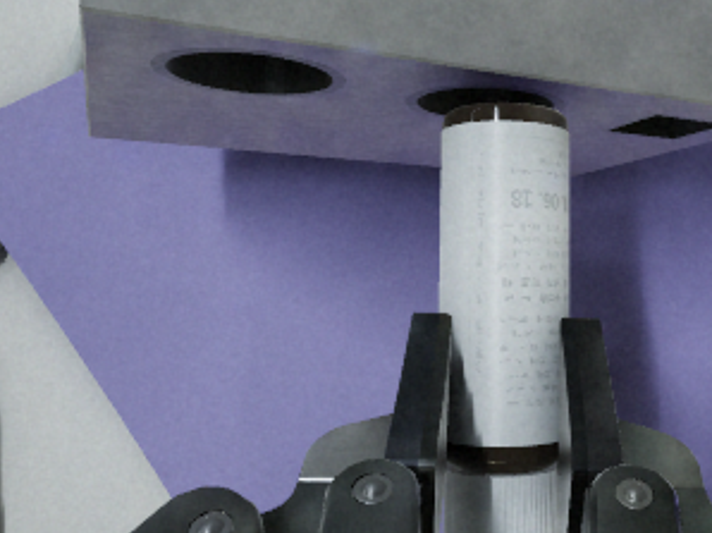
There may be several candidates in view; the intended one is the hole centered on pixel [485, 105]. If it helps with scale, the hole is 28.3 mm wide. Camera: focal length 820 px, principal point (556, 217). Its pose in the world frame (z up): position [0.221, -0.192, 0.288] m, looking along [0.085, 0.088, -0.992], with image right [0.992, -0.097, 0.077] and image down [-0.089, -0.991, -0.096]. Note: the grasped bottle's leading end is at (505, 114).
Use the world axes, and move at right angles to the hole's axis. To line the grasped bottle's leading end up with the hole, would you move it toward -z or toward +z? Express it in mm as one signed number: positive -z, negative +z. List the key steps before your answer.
Move to the right ≈ -4.0 mm, along [0.99, -0.10, 0.00]
Move away from the viewer ≈ 15.8 mm, along [0.00, 0.00, -1.00]
z: -4.0 × 0.0 + 15.8 × -1.0 = -15.8 mm
Answer: 15.8
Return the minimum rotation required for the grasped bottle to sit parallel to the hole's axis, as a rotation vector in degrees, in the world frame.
[0, 0, 0]
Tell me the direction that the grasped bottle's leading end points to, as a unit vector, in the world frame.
[0.10, 1.00, 0.00]
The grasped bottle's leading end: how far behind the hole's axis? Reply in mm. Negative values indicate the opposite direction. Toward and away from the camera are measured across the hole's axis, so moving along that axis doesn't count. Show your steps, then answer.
Leading end at (505, 114), hole at (485, 105)
Gap along the axis ≈ 5.5 mm
Pushed straight in, it lands at (506, 86)
Its miss has a component of 19.3 px toward the viewer
Scale that way ≈ 1.22 px/mm
Offset = 19.3 / 1.22 = 15.8 mm
Answer: -15.8
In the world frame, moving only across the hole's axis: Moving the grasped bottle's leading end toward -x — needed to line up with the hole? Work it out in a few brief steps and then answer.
Move to the right ≈ -4.0 mm, along [0.99, -0.10, 0.00]
Move away from the viewer ≈ 15.8 mm, along [0.00, 0.00, -1.00]
x: -4.0 × 0.99 + 15.8 × 0.0 = -4.0 mm
Answer: yes
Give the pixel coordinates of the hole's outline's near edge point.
(485, 87)
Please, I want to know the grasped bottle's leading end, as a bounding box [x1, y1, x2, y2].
[443, 99, 567, 127]
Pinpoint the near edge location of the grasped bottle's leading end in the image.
(506, 99)
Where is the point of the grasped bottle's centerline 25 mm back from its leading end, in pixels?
(504, 247)
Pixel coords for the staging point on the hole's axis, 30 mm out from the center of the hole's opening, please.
(483, 249)
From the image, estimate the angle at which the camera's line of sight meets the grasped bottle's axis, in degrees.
77
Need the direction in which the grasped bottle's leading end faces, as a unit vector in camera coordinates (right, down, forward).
[0.00, -0.99, 0.10]
